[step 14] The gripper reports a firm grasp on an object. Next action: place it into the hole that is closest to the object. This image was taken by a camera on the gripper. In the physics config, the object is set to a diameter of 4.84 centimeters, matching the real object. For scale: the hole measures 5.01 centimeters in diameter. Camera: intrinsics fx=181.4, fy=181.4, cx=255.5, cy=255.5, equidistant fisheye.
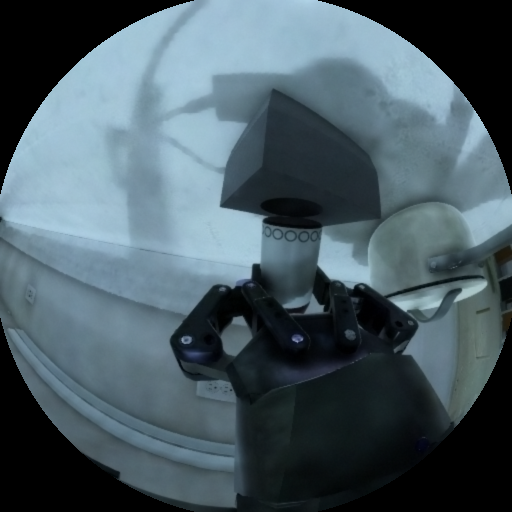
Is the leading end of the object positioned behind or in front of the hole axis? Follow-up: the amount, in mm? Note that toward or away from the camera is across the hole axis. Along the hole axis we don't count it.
Can't tell exactly from this view: probably between 1.0 mm in front and 11.0 mm behind. A closer look or another angle would help.
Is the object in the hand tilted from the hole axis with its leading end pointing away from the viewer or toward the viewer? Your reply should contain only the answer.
toward
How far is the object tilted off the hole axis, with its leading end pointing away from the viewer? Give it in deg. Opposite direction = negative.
-21
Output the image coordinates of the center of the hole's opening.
(291, 208)
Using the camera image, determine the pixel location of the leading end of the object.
(292, 220)
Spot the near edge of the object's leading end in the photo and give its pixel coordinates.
(292, 225)
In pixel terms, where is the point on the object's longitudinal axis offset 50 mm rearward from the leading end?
(287, 277)
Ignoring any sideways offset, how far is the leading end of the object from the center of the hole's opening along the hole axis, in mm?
8.7 mm
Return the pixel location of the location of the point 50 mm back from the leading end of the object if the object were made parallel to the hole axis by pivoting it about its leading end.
(287, 283)
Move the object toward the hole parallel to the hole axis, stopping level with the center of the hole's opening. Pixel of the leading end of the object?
(293, 209)
